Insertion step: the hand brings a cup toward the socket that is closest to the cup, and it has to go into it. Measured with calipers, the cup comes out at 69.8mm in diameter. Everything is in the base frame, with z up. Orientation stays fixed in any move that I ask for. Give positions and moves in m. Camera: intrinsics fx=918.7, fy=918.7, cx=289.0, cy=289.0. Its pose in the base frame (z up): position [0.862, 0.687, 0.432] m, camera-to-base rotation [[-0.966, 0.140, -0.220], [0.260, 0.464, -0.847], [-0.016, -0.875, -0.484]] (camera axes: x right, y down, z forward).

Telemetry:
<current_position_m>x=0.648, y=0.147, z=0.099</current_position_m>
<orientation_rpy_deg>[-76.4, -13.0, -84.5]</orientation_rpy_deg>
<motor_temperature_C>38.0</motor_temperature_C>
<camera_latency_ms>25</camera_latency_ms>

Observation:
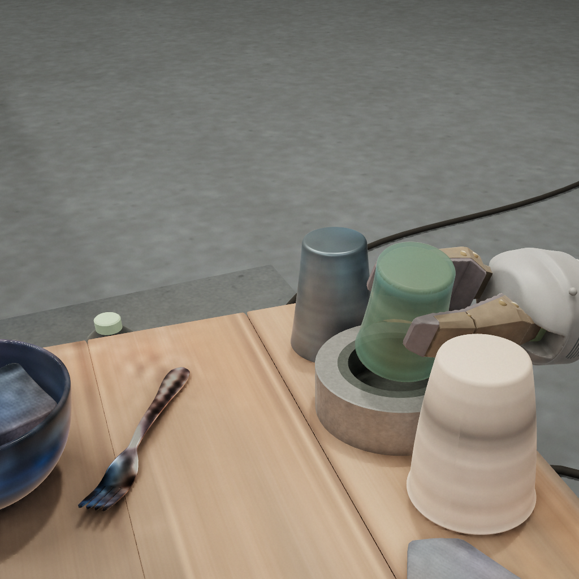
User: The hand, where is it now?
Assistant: x=0.648, y=0.147, z=0.099
